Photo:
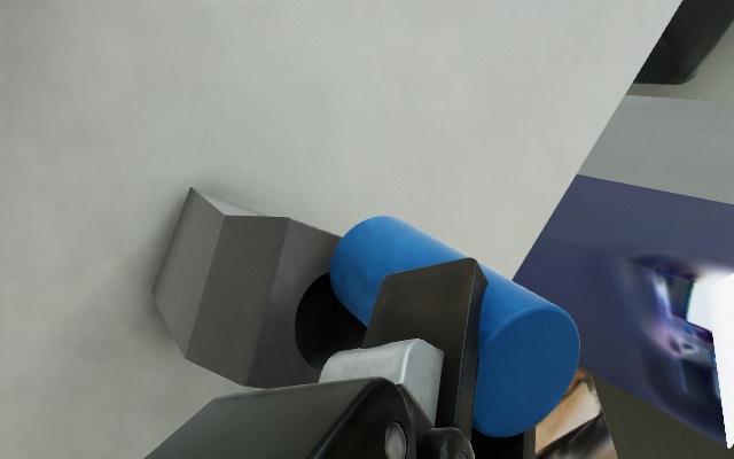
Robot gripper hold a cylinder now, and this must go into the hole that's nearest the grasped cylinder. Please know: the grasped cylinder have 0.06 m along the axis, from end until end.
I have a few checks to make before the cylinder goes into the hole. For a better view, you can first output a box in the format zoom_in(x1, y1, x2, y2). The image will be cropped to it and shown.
zoom_in(220, 0, 670, 450)
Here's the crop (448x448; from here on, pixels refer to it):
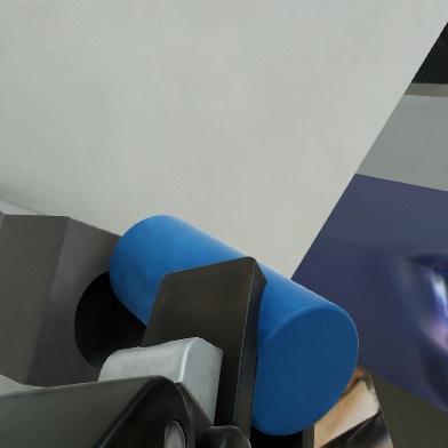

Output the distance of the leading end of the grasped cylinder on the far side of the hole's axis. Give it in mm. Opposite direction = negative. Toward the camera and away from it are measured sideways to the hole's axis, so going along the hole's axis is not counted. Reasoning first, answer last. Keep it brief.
Leading end at (155, 263), hole at (118, 320)
Gap along the axis ≈ 9.6 mm
Pushed straight in, it lands at (133, 260)
Its miss has a component of 3.8 px away from the camera
Scale that way ≈ 2.65 px/mm
Offset = 3.8 / 2.65 = 1.4 mm
Final answer: 1.4

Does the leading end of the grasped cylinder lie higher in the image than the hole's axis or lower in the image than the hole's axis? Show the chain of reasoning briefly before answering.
Leading end at (155, 263), hole at (118, 320)
Gap along the axis ≈ 9.6 mm
Pushed straight in, it lands at (133, 260)
Its miss has a component of 61.2 px up in the image
Scale that way ≈ 3.49 px/mm
Offset = 61.2 / 3.49 = 17.5 mm
Final answer: higher

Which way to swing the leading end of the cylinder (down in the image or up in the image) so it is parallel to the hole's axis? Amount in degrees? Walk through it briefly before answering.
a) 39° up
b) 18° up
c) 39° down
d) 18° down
Leading end at (155, 263)
50 mm back along its center line: (272, 347)
If it were straight, that would be at (311, 282)
The difference has a component of 71.9 px down in the image
At about 4.76 px/mm, that's 71.9 / 4.76 = 15.1 mm
Its rear end leans asin(15.1 / 50) = 18° that way, so its leading end points up in the image
Final answer: d

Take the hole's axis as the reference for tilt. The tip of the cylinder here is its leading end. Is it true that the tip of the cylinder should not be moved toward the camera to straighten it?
No

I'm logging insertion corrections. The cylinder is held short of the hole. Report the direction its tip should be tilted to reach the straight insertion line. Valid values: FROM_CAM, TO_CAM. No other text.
TO_CAM

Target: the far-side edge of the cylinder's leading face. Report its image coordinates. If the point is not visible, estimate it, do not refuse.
(195, 274)

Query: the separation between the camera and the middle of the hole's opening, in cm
16.9 cm

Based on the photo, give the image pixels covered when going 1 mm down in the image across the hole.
3.5

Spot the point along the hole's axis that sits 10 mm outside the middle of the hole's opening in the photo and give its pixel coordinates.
(141, 325)
